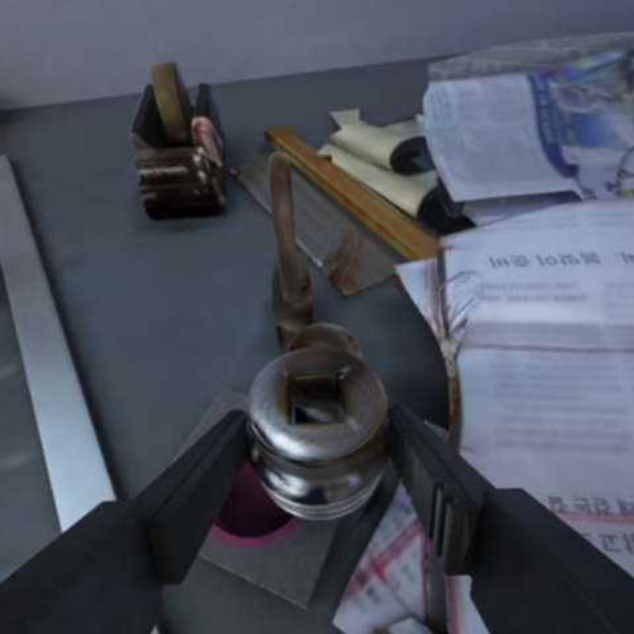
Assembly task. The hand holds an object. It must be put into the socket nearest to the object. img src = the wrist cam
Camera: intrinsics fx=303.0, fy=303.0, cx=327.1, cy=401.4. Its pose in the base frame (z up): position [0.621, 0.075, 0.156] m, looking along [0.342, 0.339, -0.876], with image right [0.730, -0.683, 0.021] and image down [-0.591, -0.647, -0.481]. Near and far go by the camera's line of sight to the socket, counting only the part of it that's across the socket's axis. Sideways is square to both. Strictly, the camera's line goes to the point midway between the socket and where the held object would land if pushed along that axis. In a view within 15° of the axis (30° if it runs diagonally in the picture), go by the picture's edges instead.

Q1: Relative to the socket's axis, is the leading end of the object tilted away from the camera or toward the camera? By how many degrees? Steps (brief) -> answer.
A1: Leading end at [320, 456]
30 mm back along its center line: [318, 413]
If it were straight, that would be at [320, 419]
The difference has a component of 6.6 px away from the camera
At about 3.44 px/mm, that's 6.6 / 3.44 = 1.9 mm
Its top leans asin(1.9 / 30) = 4° that way, so its leading end points toward the camera
Final answer: Toward, 4°
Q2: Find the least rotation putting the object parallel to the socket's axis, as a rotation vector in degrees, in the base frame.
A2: [3, -2, 0]
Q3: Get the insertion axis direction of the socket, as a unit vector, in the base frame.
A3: [0.00, 0.00, -1.00]
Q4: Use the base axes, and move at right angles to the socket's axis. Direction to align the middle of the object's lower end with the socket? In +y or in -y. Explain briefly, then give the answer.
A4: Move right ≈ -25.9 mm, along [0.94, -0.35, 0.00]
Move away from the camera ≈ 8.8 mm, along [0.35, 0.94, 0.00]
y: -25.9 × -0.35 + 8.8 × 0.94 = 17.3 mm
Final answer: +y
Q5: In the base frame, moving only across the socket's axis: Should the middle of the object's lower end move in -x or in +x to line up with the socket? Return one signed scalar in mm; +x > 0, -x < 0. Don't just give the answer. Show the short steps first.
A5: Move right ≈ -25.9 mm, along [0.94, -0.35, 0.00]
Move away from the camera ≈ 8.8 mm, along [0.35, 0.94, 0.00]
x: -25.9 × 0.94 + 8.8 × 0.35 = -21.3 mm
Final answer: -21.3
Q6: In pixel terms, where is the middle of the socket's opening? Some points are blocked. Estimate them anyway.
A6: [255, 479]
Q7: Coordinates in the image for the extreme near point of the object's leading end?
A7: [345, 515]
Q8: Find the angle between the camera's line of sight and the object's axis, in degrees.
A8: 22°
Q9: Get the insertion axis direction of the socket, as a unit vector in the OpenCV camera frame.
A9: [-0.02, 0.48, 0.88]
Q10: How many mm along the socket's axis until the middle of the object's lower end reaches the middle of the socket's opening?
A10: 25.4 mm
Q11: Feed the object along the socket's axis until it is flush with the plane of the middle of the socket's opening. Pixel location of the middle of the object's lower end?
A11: [320, 475]
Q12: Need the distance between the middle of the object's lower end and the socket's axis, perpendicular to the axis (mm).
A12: 27.3 mm
